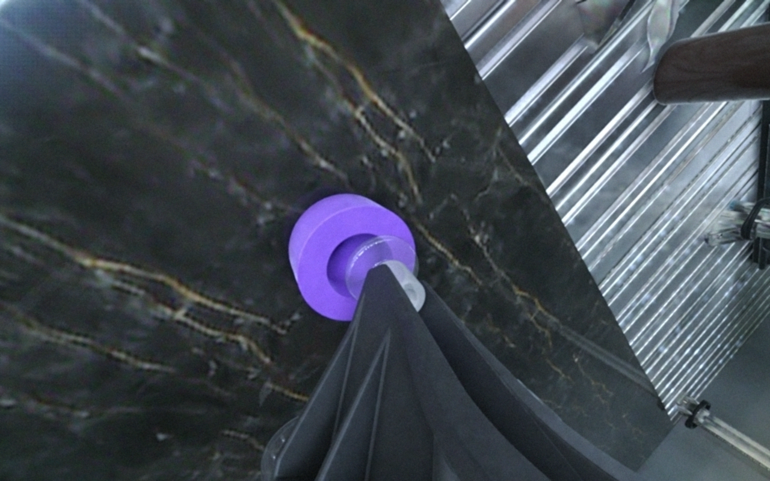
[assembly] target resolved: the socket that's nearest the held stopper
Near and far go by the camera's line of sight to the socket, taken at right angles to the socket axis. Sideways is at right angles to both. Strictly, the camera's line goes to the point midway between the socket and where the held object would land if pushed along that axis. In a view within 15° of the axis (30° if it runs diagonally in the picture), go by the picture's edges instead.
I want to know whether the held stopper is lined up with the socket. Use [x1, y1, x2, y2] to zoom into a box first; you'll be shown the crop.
[290, 150, 460, 320]
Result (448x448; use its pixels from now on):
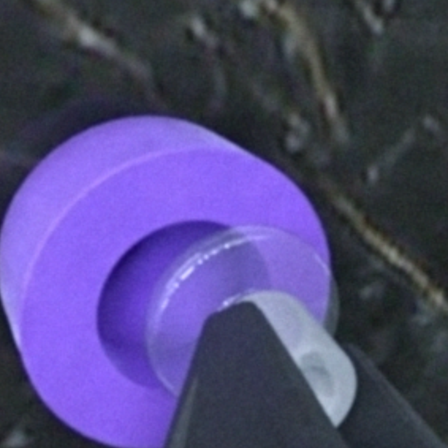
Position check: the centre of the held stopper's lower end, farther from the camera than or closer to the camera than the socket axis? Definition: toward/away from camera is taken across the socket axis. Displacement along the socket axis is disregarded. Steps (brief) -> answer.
Leading end at (238, 315), socket at (187, 308)
Gap along the axis ≈ 16.7 mm
Pushed straight in, it lands at (206, 282)
Its miss has a component of 6.0 px closer to the camera
Scale that way ≈ 4.1 px/mm
Offset = 6.0 / 4.1 = 1.5 mm
=> Closer
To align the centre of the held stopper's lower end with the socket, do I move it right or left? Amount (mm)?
6.5 mm left
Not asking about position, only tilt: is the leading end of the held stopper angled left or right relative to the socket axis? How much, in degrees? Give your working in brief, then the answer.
Leading end at (238, 315)
10 mm back along its center line: (257, 339)
If it were straight, that would be at (260, 337)
The difference has a component of 3.1 px left
At about 5.58 px/mm, that's 3.1 / 5.58 = 0.6 mm
Its back end leans asin(0.6 / 10) = 3° that way, so its leading end points right
=> 3 deg right
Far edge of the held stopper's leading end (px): (289, 373)
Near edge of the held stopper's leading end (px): (179, 248)
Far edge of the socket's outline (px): (238, 362)
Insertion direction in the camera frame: [-0.40, -0.32, 0.86]
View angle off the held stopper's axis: 34 deg
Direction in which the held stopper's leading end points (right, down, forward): [-0.36, -0.35, 0.86]
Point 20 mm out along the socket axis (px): (223, 350)
